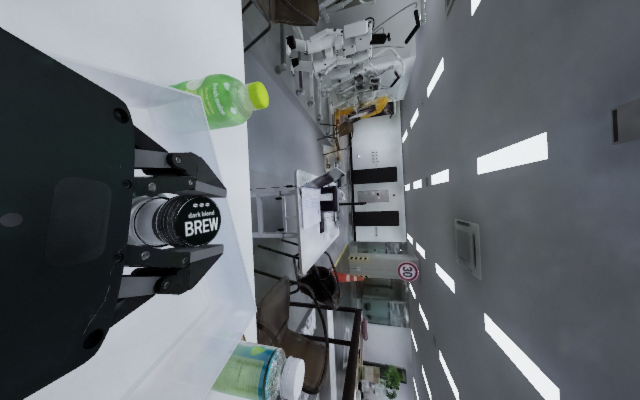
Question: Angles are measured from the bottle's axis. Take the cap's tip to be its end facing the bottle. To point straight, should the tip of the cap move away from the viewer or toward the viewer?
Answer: toward

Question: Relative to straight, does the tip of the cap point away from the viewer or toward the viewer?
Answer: away

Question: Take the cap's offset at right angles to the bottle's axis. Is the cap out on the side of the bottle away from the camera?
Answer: No

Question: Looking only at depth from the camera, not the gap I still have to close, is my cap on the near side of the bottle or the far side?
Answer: It's on the near side.

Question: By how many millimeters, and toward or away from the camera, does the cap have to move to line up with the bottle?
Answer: 2.2 mm away from the camera.
